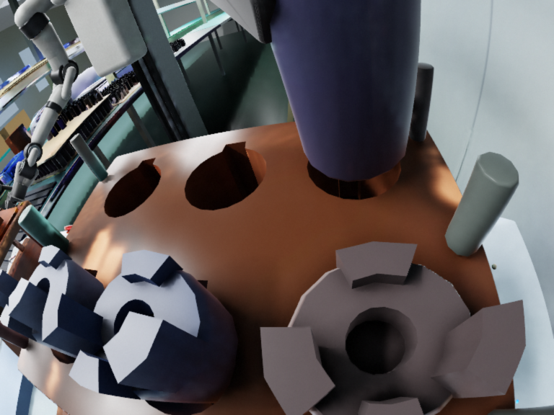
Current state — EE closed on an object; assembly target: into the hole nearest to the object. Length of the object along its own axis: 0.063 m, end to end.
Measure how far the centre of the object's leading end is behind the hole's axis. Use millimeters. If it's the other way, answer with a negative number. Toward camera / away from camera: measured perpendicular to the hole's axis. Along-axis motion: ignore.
-2.0
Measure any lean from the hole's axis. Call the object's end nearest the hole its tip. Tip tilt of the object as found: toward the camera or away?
As found, the tip is tilted 11.7° away from the camera.
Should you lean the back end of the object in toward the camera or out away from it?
away
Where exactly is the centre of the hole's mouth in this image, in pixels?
(352, 158)
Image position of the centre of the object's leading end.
(355, 142)
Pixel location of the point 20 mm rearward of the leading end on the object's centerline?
(351, 84)
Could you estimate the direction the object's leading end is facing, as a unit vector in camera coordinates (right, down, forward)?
[0.26, 0.47, 0.84]
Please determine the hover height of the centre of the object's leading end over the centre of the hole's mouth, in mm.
7.6 mm
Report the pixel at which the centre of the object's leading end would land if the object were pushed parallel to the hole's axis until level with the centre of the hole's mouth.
(355, 163)
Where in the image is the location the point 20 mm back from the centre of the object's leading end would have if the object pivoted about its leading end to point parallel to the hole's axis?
(351, 76)
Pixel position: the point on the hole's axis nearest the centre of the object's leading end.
(352, 138)
